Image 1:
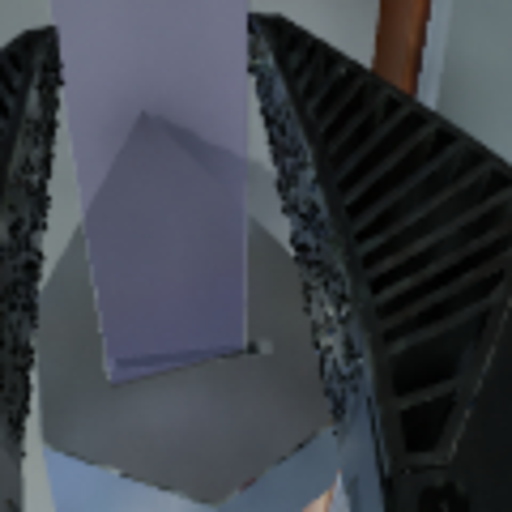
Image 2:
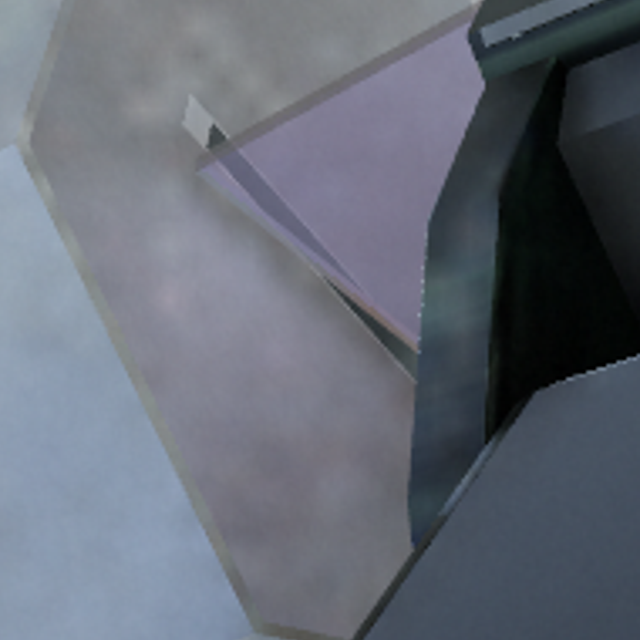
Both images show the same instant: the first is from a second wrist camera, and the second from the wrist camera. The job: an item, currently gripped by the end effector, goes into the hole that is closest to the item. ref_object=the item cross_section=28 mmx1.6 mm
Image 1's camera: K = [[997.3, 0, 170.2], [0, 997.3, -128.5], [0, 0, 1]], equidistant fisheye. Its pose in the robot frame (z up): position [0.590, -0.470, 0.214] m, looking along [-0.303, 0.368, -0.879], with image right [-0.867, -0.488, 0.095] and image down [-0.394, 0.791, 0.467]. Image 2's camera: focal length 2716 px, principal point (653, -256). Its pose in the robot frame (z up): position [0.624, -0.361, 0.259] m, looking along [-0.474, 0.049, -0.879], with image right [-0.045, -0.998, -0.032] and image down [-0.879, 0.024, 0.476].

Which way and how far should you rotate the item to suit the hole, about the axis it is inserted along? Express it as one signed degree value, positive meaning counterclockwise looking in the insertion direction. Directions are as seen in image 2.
-9°
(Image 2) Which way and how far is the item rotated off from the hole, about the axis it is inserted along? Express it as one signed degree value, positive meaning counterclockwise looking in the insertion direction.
+9°
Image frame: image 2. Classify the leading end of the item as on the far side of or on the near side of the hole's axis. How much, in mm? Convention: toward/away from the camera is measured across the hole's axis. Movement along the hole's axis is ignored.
4 mm to the near side
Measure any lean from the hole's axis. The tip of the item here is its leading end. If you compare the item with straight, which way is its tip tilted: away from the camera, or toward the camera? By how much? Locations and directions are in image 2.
Away from the camera, 3 degrees
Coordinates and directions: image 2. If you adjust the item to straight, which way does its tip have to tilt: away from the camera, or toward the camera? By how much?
Toward the camera, 3 degrees
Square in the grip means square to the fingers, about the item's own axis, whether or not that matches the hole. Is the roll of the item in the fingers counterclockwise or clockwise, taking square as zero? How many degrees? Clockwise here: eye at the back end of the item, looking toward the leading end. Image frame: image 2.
14° counterclockwise
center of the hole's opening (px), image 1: (187, 356)
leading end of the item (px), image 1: (178, 367)
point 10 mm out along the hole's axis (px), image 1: (188, 328)
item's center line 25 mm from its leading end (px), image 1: (173, 297)
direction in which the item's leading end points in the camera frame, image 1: [0.04, 0.86, 0.50]
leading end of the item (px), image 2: (319, 264)
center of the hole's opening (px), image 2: (324, 263)
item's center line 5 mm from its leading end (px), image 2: (371, 237)
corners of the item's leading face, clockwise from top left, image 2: (197, 156), (433, 349), (433, 366), (195, 172)
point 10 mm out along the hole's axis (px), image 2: (431, 210)
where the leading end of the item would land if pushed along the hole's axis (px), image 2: (300, 273)
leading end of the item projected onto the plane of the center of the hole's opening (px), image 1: (178, 371)
